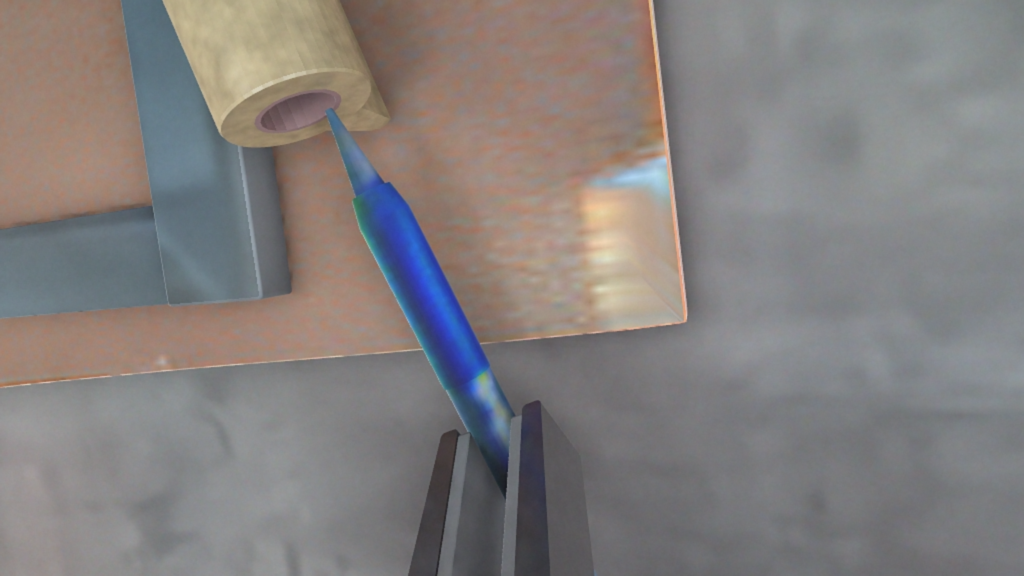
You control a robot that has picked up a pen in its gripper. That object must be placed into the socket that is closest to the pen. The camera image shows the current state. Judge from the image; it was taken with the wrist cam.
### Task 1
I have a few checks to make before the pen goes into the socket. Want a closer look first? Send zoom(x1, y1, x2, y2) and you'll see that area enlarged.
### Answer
zoom(220, 50, 470, 300)
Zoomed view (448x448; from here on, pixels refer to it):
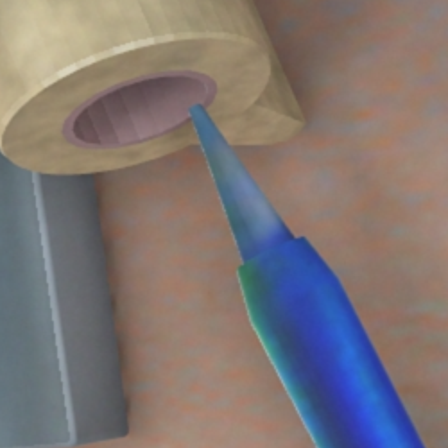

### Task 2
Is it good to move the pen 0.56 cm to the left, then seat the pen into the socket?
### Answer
No. Swing the pen's rear end 4° to the left and 7° nearer to the camera, pivoting on its leading end. Then make that move, and guide it straight in.

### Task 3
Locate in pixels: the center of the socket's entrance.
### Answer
(141, 111)

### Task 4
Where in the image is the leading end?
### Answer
(194, 107)

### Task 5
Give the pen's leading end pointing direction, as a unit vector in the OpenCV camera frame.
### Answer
[-0.44, -0.89, -0.12]

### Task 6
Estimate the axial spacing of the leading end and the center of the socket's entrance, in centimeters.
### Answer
0.09 cm

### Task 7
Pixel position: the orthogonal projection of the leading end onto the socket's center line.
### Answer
(144, 118)

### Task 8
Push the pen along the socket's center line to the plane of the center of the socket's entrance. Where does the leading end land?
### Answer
(191, 100)
